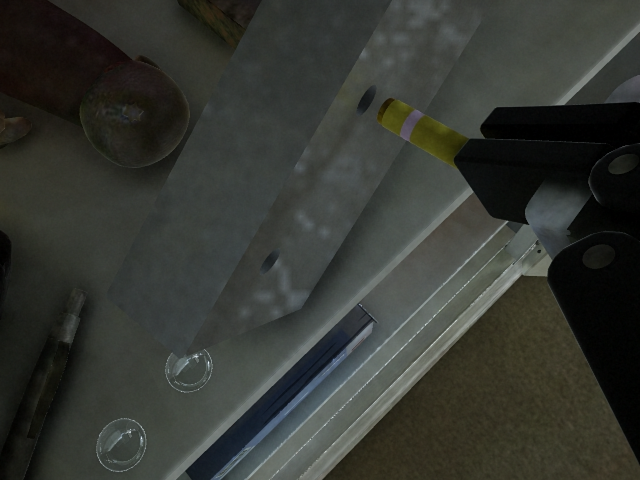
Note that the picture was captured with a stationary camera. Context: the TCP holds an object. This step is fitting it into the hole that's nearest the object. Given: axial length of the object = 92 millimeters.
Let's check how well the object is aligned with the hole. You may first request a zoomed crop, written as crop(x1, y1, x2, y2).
crop(320, 20, 490, 190)
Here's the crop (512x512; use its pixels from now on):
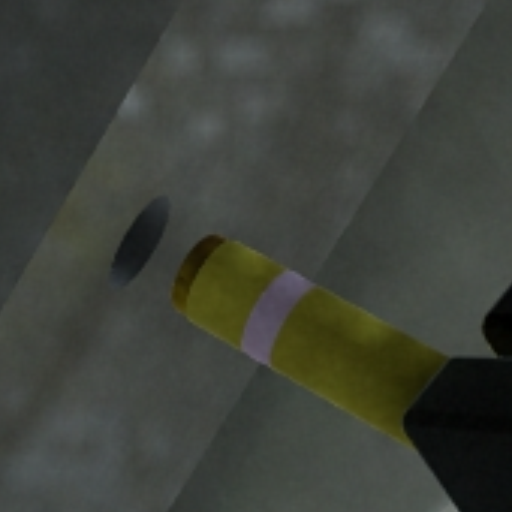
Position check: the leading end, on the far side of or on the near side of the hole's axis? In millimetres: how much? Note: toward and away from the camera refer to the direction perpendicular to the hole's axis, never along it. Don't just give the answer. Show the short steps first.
Leading end at (193, 270), hole at (139, 243)
Gap along the axis ≈ 5.7 mm
Pushed straight in, it lands at (142, 239)
Its miss has a component of 0.2 px to the far side
Scale that way ≈ 3.56 px/mm
Offset = 0.2 / 3.56 = 0.1 mm
=> far side, 0.1 mm
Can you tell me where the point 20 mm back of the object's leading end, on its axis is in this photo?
(381, 375)
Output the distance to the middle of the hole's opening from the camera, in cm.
15.3 cm
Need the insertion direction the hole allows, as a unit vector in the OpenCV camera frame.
[-0.79, -0.55, 0.26]
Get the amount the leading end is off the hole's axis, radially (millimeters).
0.4 mm
